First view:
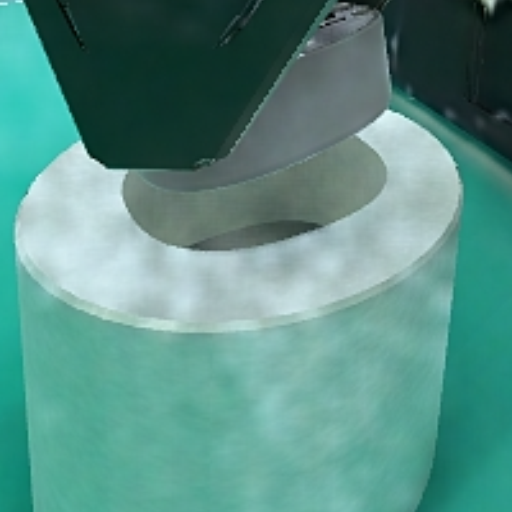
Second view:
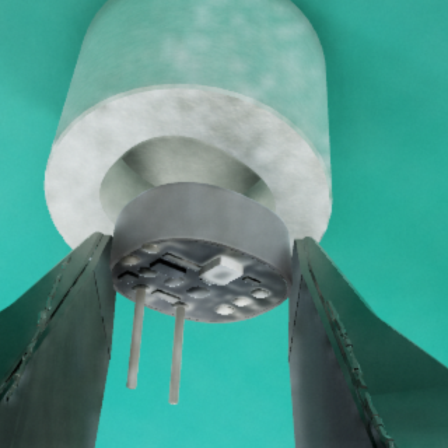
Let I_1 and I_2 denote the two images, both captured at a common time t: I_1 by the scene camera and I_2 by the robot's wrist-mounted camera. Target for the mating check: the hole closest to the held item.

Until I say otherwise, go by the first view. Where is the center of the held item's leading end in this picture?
(270, 131)

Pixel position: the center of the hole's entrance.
(261, 173)

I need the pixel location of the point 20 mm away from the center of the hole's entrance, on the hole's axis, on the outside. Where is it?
(266, 9)

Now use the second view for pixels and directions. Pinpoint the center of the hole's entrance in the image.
(187, 203)

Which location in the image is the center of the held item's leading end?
(203, 224)

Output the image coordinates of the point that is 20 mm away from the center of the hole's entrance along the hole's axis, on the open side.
(176, 294)

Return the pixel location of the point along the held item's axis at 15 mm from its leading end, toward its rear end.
(197, 312)

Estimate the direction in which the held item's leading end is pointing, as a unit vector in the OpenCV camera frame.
[0.04, -0.82, 0.57]

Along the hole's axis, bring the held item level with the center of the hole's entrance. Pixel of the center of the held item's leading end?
(206, 193)

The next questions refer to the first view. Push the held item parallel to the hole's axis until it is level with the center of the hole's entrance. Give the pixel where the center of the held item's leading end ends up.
(268, 191)

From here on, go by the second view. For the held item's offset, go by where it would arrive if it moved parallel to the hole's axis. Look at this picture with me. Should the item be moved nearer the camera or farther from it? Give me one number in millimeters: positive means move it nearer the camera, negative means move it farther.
-2.7 mm

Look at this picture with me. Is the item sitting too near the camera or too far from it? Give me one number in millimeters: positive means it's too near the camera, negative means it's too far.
+2.7 mm

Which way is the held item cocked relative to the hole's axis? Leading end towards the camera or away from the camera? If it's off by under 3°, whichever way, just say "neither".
towards

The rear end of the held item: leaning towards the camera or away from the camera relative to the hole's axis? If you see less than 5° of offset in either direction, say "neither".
away

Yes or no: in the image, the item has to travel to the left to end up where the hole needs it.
Yes

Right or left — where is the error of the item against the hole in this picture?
Right

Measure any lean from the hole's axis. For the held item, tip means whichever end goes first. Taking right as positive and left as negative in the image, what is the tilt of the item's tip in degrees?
-2°

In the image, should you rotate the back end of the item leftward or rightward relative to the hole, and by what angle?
Leftward, 2°
